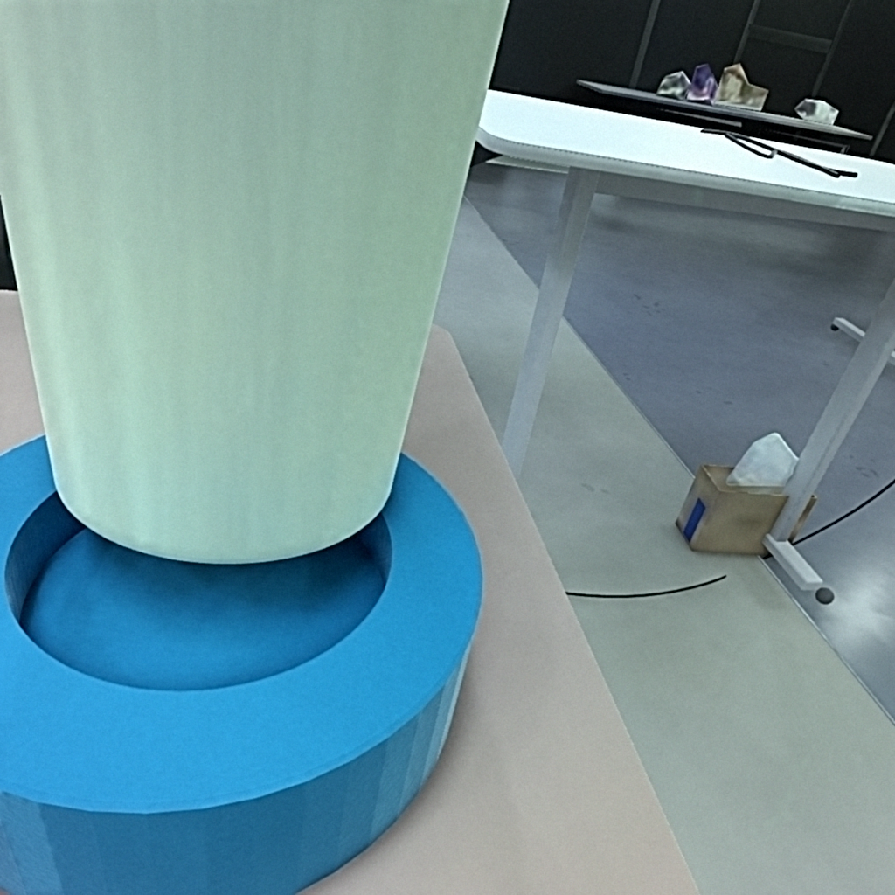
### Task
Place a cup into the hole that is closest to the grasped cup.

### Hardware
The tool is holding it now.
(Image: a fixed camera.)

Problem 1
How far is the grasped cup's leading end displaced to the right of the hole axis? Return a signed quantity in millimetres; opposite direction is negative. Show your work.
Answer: Lower end at [235, 473], hole at [214, 539]
Gap along the axis ≈ 3.0 mm
Pushed straight in, it lands at [235, 484]
Its miss has a component of 22.1 px to the right
Scale that way ≈ 5.15 px/mm
Offset = 22.1 / 5.15 = 4.3 mm
So: +4.3

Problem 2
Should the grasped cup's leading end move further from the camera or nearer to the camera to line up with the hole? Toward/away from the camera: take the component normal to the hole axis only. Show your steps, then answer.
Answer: Lower end at [235, 473], hole at [214, 539]
Gap along the axis ≈ 3.0 mm
Pushed straight in, it lands at [235, 484]
Its miss has a component of 54.0 px further from the camera
Scale that way ≈ 3.09 px/mm
Offset = 54.0 / 3.09 = 17.5 mm
So: nearer

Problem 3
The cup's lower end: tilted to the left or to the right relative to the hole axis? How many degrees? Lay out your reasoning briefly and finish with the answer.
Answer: Lower end at [235, 473]
50 mm back along its center line: [243, 234]
If it were straight, that would be at [234, 241]
The difference has a component of 10.4 px to the right
At about 5.9 px/mm, that's 10.4 / 5.9 = 1.8 mm
Its top leans asin(1.8 / 50) = 2° that way, so its lower end points to the left
So: 2° left

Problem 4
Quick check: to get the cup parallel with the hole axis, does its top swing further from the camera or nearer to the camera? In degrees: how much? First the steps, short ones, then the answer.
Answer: If it were straight, the cup would be seen about 54° from end-on
It's seen about 60° from end-on
Its top leans 60 - 54 = 6° further from the camera, so its lower end points nearer to the camera
So: 6° nearer

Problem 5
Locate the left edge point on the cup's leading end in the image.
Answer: [61, 472]

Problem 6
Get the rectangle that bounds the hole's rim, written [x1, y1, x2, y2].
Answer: [4, 441, 390, 690]

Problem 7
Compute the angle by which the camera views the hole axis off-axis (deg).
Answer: 49

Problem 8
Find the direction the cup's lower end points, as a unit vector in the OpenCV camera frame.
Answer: [-0.17, 0.88, 0.44]

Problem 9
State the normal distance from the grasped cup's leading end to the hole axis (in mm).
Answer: 18.0
